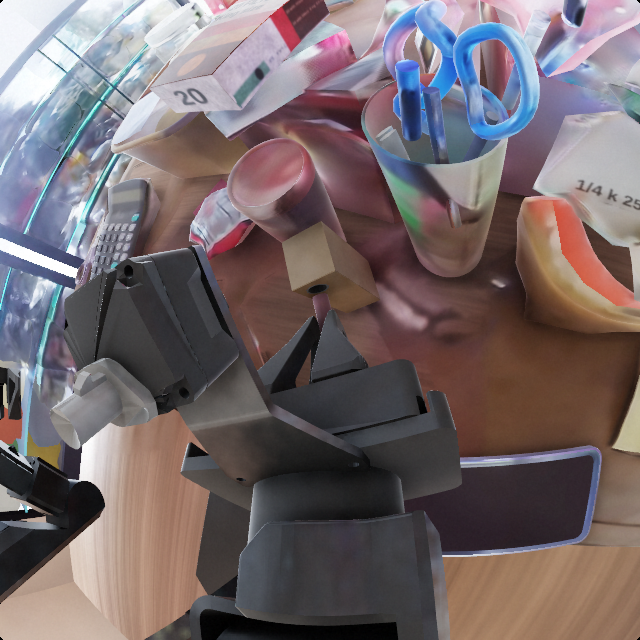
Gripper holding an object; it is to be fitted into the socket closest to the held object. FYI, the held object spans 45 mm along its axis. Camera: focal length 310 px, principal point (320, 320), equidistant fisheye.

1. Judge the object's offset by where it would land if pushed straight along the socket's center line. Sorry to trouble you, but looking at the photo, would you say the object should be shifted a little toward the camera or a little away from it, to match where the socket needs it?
toward
